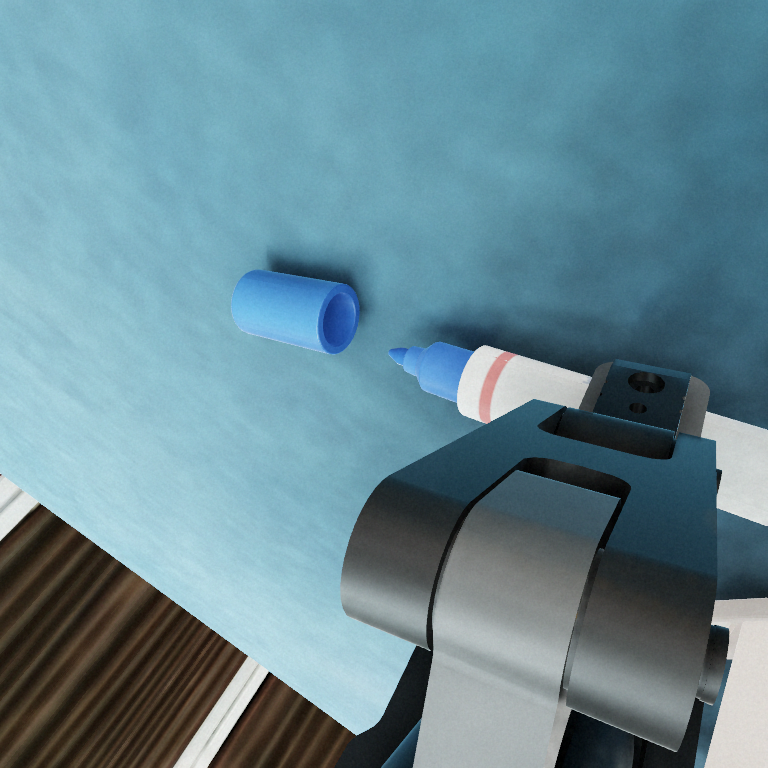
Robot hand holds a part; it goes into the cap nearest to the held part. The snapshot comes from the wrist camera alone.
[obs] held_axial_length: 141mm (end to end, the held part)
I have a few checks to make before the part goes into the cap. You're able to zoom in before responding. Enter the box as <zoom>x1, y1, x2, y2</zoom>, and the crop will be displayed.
<zoom>240, 170, 500, 430</zoom>
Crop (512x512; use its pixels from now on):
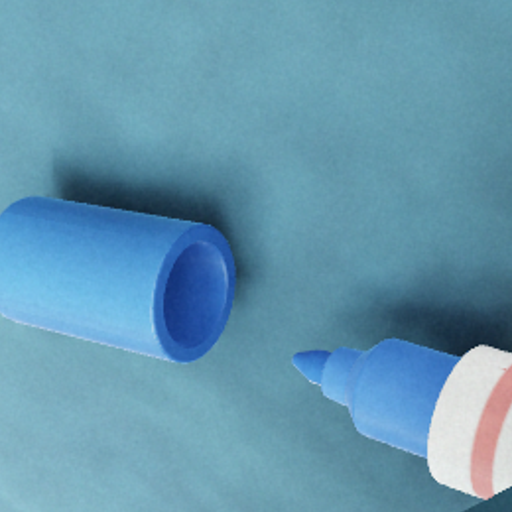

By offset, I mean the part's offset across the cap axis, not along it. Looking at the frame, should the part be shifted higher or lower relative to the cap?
Higher

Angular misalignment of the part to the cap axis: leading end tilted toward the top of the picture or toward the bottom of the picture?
Up

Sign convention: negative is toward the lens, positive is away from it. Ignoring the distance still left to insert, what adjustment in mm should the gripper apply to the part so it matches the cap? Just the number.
-7

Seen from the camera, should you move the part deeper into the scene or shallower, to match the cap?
Shallower

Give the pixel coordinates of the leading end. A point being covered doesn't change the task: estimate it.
(294, 358)

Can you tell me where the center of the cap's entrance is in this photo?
(196, 294)

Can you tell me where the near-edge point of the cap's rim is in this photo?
(166, 287)

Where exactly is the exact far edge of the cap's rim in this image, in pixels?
(224, 301)

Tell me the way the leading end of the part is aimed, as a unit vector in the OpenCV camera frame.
[-0.81, -0.30, 0.50]

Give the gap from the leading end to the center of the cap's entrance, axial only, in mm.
13

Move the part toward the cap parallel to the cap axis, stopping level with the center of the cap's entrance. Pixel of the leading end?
(215, 340)
